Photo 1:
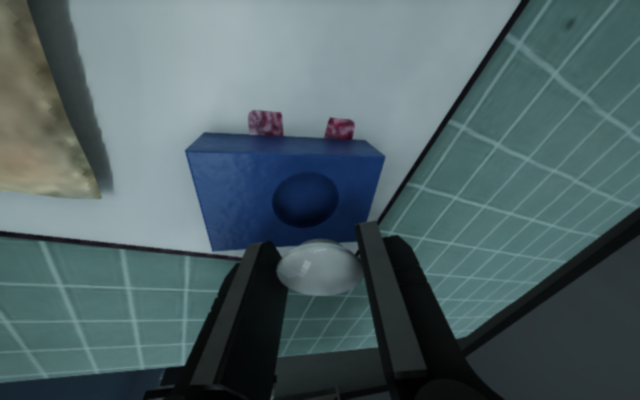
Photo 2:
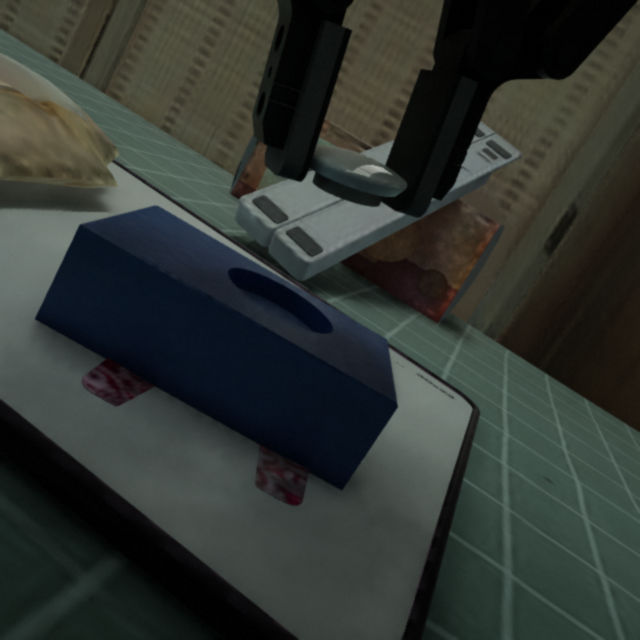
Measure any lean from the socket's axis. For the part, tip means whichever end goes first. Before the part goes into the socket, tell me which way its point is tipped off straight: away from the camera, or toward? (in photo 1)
Toward
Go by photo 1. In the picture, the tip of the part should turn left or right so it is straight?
left
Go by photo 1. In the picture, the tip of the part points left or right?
right
